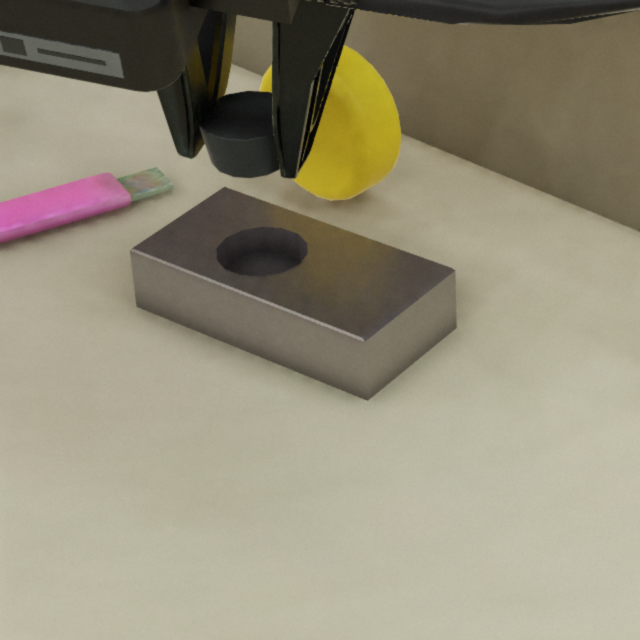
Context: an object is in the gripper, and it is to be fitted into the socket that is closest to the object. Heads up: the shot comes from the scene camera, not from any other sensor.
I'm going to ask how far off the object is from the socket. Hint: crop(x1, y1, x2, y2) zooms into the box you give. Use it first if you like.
crop(160, 70, 390, 300)
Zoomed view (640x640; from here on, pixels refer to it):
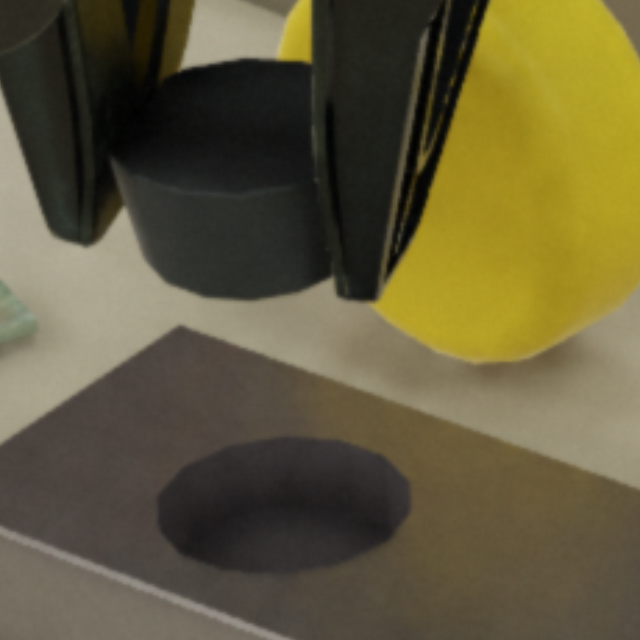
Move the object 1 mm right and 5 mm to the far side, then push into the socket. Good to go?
No. That move goes the wrong way. Move the object 1 mm right and 5 mm to the near side. Then push it straight in.
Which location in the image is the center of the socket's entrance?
[283, 504]
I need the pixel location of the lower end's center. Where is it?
[254, 249]
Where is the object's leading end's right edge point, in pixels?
[367, 239]
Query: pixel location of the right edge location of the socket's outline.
[413, 493]
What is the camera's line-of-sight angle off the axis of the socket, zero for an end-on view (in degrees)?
58°
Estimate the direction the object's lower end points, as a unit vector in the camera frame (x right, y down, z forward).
[0.06, 0.82, 0.57]
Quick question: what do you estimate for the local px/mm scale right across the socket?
11.8
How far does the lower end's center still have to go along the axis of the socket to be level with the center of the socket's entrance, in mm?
22 mm
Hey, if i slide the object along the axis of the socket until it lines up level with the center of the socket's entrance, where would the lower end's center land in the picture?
[272, 475]
